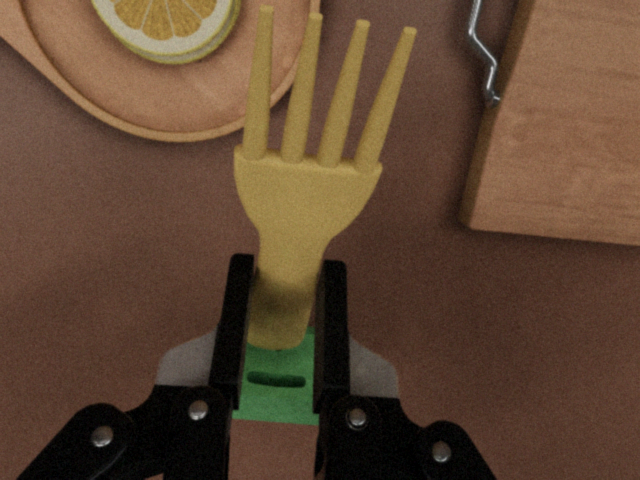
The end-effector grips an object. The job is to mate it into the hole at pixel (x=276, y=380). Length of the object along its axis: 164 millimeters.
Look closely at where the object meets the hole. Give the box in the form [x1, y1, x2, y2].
[160, 170, 440, 450]
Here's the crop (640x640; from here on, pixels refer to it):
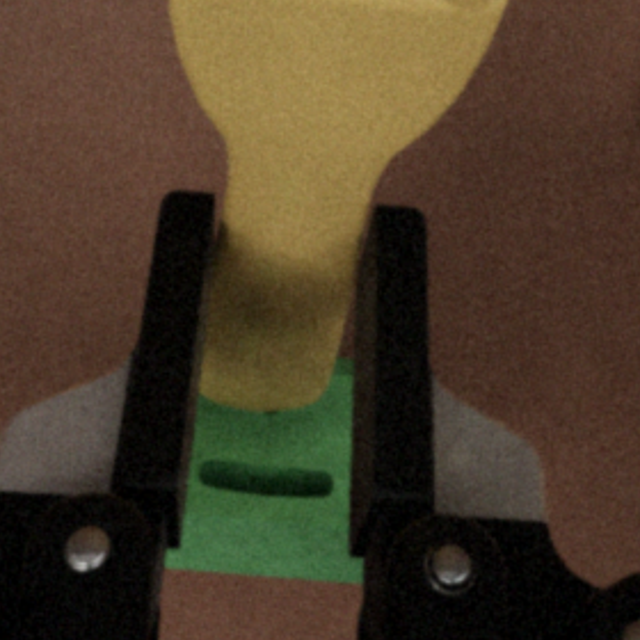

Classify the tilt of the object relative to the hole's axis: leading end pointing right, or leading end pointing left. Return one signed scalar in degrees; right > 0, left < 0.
+1

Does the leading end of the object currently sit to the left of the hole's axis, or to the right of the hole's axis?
left

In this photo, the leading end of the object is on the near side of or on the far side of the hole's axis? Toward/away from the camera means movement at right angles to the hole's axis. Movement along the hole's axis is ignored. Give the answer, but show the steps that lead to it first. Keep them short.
Leading end at [256, 402], hole at [266, 480]
Gap along the axis ≈ 2.2 mm
Pushed straight in, it lands at [254, 407]
Its miss has a component of 64.4 px to the far side
Scale that way ≈ 4.96 px/mm
Offset = 64.4 / 4.96 = 13.0 mm
=> far side

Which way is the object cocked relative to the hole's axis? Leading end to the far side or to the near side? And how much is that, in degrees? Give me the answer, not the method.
far side, 11°

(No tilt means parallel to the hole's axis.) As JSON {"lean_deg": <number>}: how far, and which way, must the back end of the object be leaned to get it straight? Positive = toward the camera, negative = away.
{"lean_deg": -11}
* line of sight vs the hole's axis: 23°
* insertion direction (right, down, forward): [-0.22, 0.61, 0.76]
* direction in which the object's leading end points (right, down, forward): [-0.15, 0.46, 0.88]
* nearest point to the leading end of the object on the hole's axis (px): [268, 476]
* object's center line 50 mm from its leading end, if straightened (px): [301, 265]
